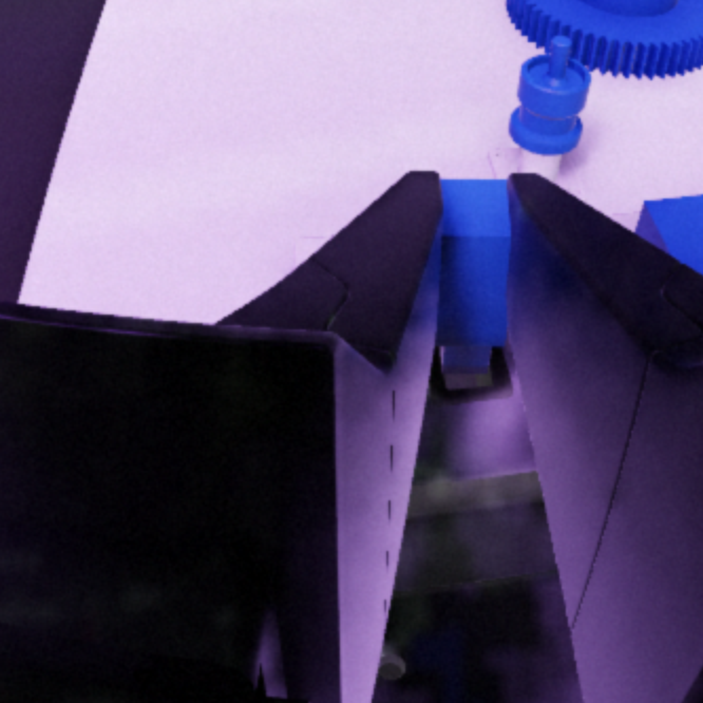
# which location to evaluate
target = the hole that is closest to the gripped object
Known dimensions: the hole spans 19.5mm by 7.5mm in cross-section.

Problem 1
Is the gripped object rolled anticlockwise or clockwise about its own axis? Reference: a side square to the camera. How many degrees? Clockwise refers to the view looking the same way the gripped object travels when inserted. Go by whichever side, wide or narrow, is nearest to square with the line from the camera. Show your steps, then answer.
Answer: Across its leading end, its midline runs from (440,322) to (484,322)
Square to the camera, that would run from (440,319) to (483,324)
So it's rolled about 8° anticlockwise
Answer: Anticlockwise, 8°
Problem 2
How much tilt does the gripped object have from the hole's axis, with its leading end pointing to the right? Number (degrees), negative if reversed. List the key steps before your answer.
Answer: Leading end at (462,322)
20 mm back along its center line: (473,237)
If it were straight, that would be at (477,228)
The difference has a component of 2.6 px to the left
At about 7.58 px/mm, that's 2.6 / 7.58 = 0.3 mm
Its top leans asin(0.3 / 20) = 1° that way, so its leading end points to the right
Answer: 1
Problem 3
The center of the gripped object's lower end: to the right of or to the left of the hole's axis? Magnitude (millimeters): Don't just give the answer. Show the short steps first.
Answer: Leading end at (462,322), hole at (459,337)
Gap along the axis ≈ 6.3 mm
Pushed straight in, it lands at (457,347)
Its miss has a component of 0.1 px to the left
Scale that way ≈ 6.44 px/mm
Offset = 0.1 / 6.44 = 0.0 mm
Answer: 0.0 mm
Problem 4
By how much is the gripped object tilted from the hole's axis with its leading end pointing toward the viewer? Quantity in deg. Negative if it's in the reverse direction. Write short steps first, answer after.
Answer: If it were straight, the gripped object would be seen about 39° from end-on
It's seen about 34° from end-on
Its top leans 39 - 34 = 5° toward the viewer, so its leading end points away from the viewer
Answer: -5
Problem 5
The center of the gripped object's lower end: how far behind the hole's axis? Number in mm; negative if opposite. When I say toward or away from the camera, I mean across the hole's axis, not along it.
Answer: -2.0
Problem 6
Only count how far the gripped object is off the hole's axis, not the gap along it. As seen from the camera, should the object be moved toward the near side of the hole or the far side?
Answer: far
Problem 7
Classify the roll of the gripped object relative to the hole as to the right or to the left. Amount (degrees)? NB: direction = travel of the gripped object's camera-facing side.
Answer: Left, 8°
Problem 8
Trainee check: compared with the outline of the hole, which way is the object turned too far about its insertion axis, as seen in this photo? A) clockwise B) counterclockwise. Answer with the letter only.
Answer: A
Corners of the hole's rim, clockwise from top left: (426,293), (471,289), (495,385), (446,390)
